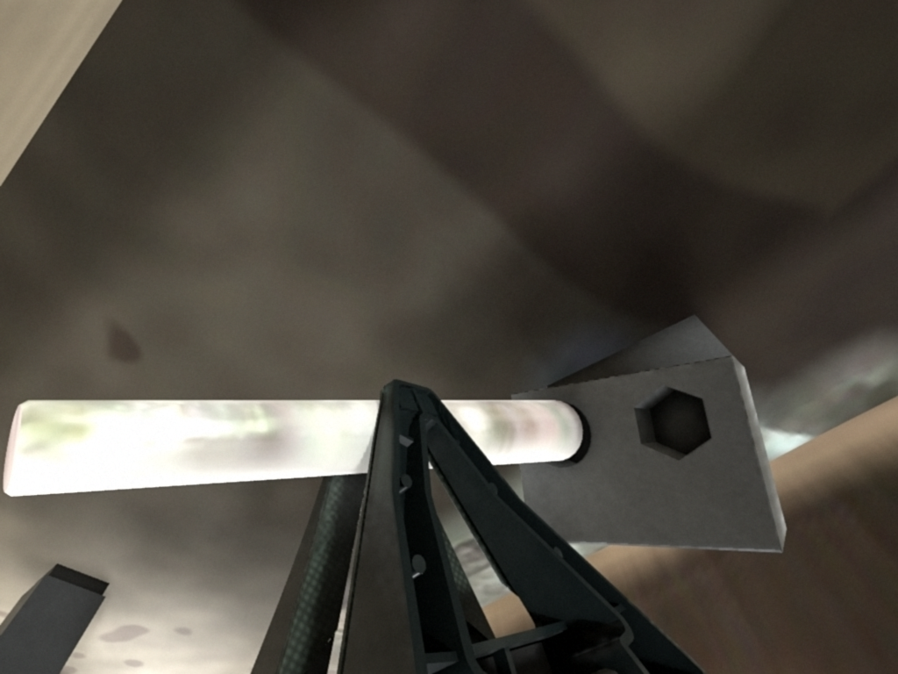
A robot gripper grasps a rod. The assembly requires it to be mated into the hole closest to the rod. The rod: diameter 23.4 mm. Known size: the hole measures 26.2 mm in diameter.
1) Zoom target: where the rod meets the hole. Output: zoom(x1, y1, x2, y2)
zoom(470, 350, 650, 530)
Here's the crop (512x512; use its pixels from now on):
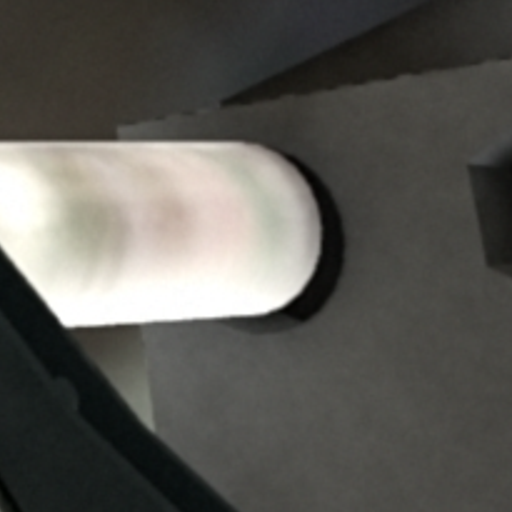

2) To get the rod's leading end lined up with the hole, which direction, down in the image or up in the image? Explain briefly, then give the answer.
Leading end at (244,227), hole at (254,238)
Gap along the axis ≈ 2.5 mm
Pushed straight in, it lands at (251,227)
Its miss has a component of 11.3 px up in the image
Scale that way ≈ 7.19 px/mm
Offset = 11.3 / 7.19 = 1.6 mm
Answer: Down

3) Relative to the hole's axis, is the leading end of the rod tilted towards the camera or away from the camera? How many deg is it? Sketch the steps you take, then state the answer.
If it were straight, the rod would be seen about 25° from end-on
It's seen about 28° from end-on
Its tail end leans 28 - 25 = 3° away from the camera, so its leading end points towards the camera
Answer: Towards, 3 deg

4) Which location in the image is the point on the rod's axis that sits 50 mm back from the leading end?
(28,233)

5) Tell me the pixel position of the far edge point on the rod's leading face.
(171,229)

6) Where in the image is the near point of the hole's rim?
(345,236)

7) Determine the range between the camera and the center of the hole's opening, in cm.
19.0 cm

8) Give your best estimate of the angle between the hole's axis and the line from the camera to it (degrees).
24 deg

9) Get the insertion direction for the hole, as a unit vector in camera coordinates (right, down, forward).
[0.61, 0.15, 0.77]

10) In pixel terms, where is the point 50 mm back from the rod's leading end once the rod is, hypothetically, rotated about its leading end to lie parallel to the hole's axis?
(50,231)
